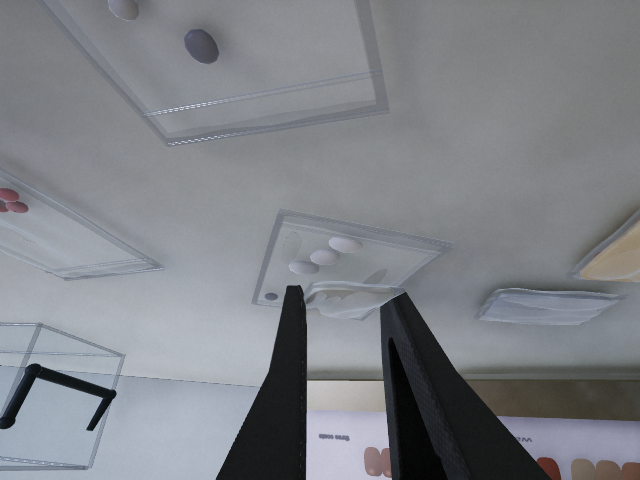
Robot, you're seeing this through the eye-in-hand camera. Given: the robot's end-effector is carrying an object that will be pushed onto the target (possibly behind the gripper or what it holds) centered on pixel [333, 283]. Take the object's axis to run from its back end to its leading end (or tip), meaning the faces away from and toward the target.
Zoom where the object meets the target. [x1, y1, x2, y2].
[170, 40, 520, 390]
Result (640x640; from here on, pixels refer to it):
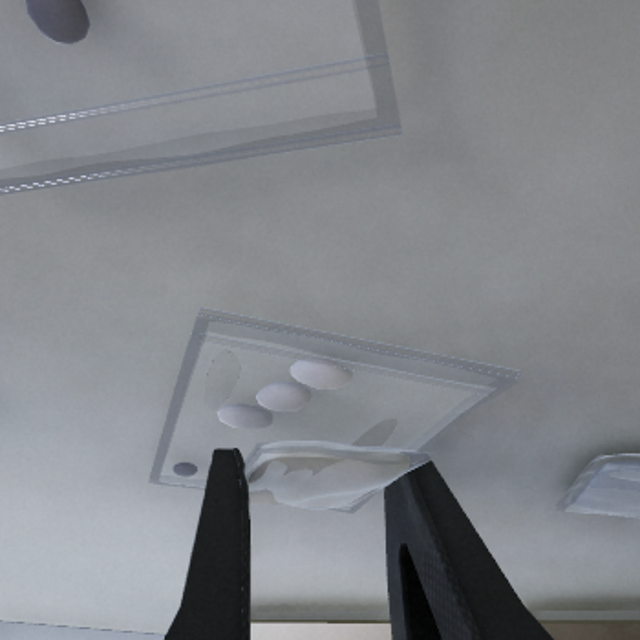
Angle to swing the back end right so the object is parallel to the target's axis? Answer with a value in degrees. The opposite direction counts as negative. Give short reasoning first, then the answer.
Leading end at (314, 464)
10 mm back along its center line: (315, 520)
If it were straight, that would be at (311, 518)
The difference has a component of 4.5 px right
At about 5.75 px/mm, that's 4.5 / 5.75 = 0.8 mm
Its back end leans asin(0.8 / 10) = 5° that way, so its leading end points left
So: -5
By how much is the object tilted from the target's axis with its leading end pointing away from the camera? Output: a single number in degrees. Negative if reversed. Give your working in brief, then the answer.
Leading end at (314, 464)
10 mm back along its center line: (315, 520)
If it were straight, that would be at (311, 518)
The difference has a component of 2.1 px away from the camera
At about 1.68 px/mm, that's 2.1 / 1.68 = 1.2 mm
Its back end leans asin(1.2 / 10) = 7° that way, so its leading end points toward the camera
So: -7
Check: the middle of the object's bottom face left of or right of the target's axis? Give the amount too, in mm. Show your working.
Leading end at (314, 464), target at (298, 444)
Gap along the axis ≈ 3.8 mm
Pushed straight on, it lands at (315, 445)
Its miss has a component of 17.7 px right
Scale that way ≈ 5.49 px/mm
Offset = 17.7 / 5.49 = 3.2 mm
So: 3.2 mm right
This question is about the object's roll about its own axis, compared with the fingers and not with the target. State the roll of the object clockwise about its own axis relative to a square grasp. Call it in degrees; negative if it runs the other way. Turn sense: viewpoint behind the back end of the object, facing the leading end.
+5
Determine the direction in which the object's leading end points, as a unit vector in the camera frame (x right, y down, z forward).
[0.00, -0.93, 0.36]
